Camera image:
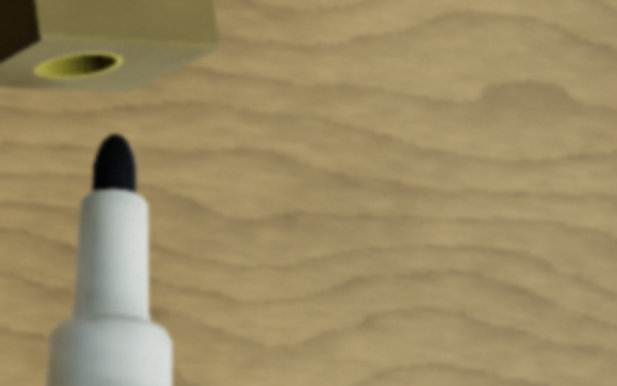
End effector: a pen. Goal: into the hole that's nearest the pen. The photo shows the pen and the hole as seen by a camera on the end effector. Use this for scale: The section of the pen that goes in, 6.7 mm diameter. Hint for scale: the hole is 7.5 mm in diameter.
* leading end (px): [115, 135]
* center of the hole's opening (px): [78, 65]
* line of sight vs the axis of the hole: 75°
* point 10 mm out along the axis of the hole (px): [91, 165]
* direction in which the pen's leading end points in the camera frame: [0.02, -0.94, 0.34]
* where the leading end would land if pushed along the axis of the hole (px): [106, 63]

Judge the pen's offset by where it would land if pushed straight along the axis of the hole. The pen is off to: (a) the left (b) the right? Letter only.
b

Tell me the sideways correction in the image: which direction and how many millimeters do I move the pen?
Left, 3 mm

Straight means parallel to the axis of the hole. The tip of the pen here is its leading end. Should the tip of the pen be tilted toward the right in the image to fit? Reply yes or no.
no

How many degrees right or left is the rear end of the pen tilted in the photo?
9° left.

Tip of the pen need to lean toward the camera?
Yes
